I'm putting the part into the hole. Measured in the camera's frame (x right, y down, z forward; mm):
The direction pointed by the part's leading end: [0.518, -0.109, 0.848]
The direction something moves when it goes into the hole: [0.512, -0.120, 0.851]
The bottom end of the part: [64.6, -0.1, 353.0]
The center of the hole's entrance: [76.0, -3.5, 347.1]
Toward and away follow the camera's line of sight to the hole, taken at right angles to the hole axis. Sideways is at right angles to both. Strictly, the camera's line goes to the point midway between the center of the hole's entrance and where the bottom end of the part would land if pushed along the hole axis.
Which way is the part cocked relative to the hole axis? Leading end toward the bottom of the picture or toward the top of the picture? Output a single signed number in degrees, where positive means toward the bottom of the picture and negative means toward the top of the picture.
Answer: 1
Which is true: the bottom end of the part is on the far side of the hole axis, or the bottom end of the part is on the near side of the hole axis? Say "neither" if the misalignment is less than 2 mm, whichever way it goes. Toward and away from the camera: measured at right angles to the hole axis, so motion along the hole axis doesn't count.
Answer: Far side
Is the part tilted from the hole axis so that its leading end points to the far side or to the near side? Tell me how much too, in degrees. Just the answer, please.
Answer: 0°
